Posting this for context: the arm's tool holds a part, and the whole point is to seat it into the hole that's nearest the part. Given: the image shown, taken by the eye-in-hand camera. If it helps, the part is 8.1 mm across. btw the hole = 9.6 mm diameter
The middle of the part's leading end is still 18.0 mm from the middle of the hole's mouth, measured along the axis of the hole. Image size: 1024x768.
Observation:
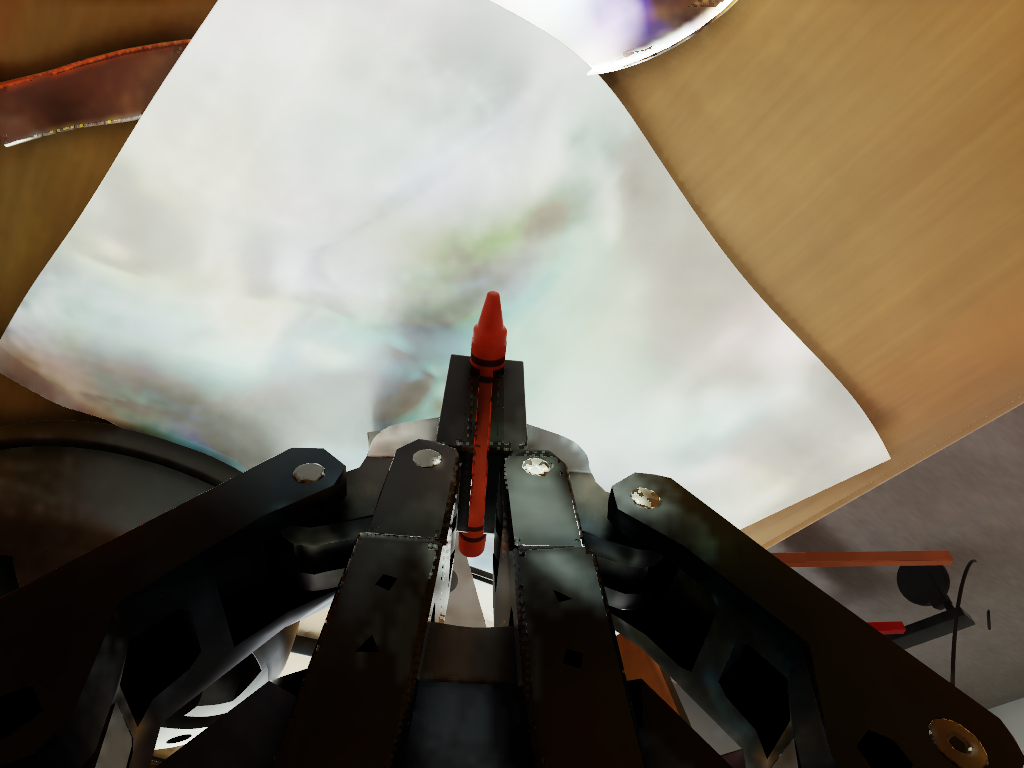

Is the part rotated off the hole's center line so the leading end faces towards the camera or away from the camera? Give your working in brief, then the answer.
If it were straight, the part would be seen about 35° from end-on
It's seen about 41° from end-on
Its back end leans 41 - 35 = 6° away from the camera, so its leading end points towards the camera
Answer: towards
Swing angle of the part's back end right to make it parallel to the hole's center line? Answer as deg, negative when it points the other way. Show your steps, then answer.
Leading end at (471, 547)
50 mm back along its center line: (483, 411)
If it were straight, that would be at (482, 424)
The difference has a component of 0.7 px right
At about 4.09 px/mm, that's 0.7 / 4.09 = 0.2 mm
Its back end leans asin(0.2 / 50) = 0° that way
Answer: 0
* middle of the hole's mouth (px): (442, 580)
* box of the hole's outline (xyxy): [427, 566, 458, 594]
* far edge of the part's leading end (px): (471, 537)
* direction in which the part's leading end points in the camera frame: [-0.10, 0.83, 0.55]
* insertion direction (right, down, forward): [-0.10, 0.77, 0.63]
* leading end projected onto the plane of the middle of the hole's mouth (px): (468, 581)
